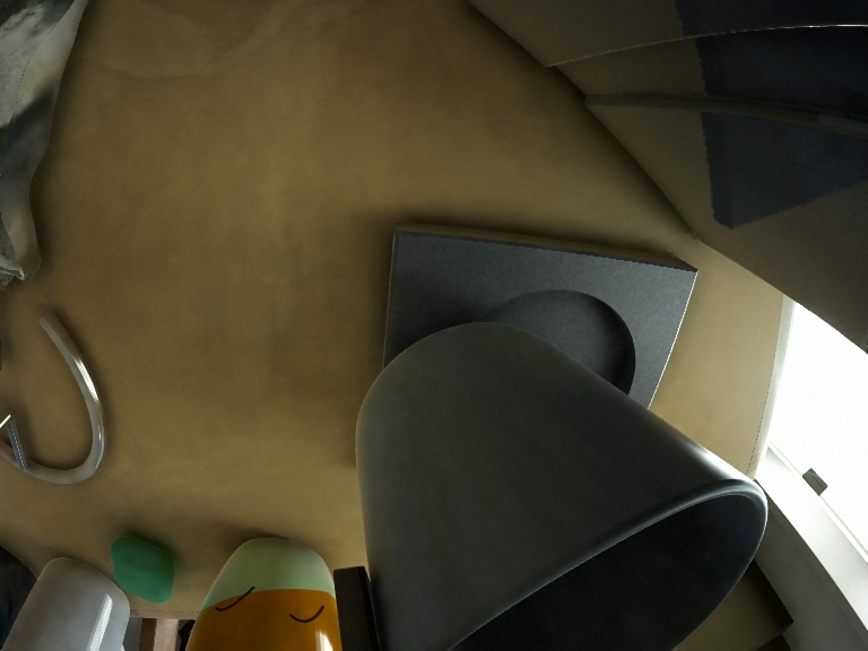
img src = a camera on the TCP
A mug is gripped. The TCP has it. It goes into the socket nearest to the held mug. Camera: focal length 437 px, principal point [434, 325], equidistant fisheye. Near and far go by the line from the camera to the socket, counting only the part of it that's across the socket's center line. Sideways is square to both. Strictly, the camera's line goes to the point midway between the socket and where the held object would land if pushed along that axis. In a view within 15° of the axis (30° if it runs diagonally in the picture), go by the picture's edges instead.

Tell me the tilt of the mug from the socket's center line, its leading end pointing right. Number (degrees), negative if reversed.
-10.3

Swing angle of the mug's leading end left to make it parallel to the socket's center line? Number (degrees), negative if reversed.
-10.3

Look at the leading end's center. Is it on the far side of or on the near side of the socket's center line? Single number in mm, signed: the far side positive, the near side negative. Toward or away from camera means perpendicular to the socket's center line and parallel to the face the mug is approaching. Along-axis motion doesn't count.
-13.3
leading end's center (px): [469, 427]
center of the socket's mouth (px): [540, 389]
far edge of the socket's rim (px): [562, 457]
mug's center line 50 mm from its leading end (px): [532, 529]
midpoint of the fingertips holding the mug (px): [383, 586]
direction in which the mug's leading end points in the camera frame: [-0.26, -0.35, 0.90]
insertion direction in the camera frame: [-0.10, -0.44, 0.89]
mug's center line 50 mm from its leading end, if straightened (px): [501, 545]
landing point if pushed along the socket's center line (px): [460, 394]
